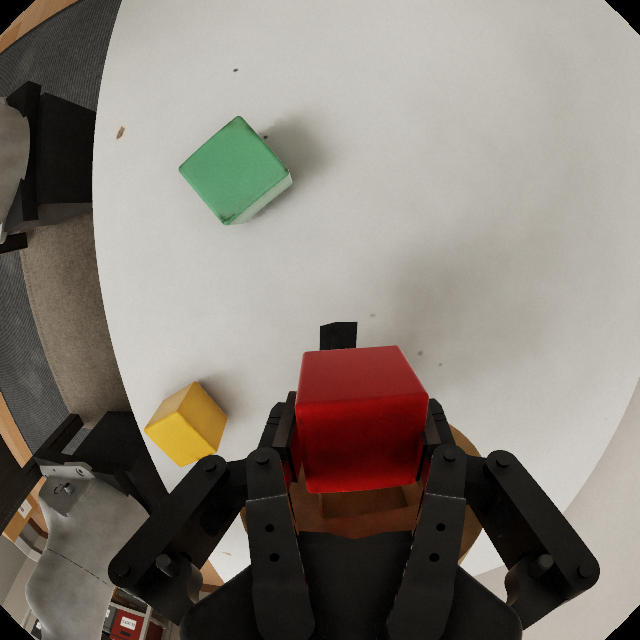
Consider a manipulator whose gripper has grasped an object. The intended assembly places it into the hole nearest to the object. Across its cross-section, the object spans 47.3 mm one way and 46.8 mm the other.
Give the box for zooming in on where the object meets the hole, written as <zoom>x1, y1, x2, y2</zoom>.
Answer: <zoom>250, 380, 460, 590</zoom>
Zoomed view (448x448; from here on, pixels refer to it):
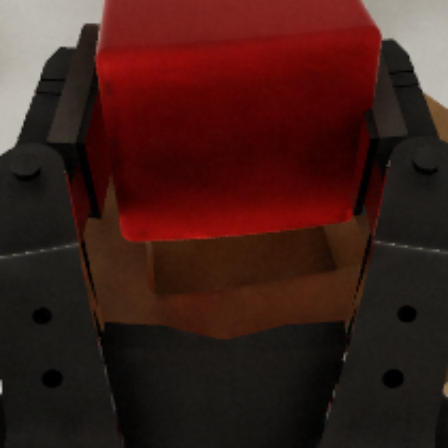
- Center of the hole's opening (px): (245, 202)
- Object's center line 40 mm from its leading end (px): (228, 12)
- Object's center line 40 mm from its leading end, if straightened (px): (225, 16)
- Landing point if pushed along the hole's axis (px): (230, 203)
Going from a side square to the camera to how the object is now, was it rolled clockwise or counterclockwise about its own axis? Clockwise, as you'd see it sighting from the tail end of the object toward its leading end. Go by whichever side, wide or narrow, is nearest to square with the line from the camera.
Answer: Counterclockwise
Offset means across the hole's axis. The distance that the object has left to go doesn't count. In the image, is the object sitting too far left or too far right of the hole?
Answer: Left
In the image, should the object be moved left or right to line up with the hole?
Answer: Right
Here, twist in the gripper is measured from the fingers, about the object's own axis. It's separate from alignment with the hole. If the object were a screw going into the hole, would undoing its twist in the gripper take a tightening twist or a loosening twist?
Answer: It would take a tightening twist of 5 degrees.
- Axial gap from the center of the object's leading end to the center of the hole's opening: 15.2 mm
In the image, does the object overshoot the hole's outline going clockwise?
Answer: Yes.
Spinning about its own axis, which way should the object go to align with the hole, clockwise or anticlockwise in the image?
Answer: It should go anticlockwise.
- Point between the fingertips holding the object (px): (226, 67)
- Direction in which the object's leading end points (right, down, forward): [0.07, 0.95, 0.30]
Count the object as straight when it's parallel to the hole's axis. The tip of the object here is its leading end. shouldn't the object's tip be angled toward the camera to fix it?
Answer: no
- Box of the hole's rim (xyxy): [140, 122, 372, 297]
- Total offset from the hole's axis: 3.6 mm
